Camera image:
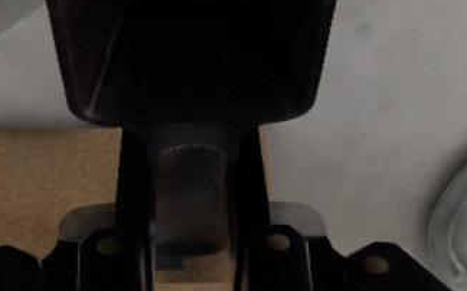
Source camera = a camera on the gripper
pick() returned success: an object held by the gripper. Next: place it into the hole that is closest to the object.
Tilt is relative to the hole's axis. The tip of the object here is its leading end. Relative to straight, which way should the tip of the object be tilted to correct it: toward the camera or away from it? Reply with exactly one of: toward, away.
toward

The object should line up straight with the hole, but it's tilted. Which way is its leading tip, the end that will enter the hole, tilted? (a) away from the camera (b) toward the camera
a

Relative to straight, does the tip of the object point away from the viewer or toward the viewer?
away

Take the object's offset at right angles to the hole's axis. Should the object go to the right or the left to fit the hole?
It should go to the left.
